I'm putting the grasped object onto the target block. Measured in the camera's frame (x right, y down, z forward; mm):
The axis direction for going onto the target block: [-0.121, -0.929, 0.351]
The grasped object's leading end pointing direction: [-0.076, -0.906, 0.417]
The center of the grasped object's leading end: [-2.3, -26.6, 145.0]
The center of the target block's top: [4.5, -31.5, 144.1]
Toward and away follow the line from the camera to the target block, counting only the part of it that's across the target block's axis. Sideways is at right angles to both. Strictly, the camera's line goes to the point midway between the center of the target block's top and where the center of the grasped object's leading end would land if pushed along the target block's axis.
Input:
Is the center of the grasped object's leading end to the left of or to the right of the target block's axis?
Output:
Left
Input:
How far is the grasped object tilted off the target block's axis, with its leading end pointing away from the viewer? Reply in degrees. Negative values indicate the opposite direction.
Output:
4
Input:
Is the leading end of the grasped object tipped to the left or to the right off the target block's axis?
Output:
Right
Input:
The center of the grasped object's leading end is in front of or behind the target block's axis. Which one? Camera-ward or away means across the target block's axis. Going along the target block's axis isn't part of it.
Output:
Behind
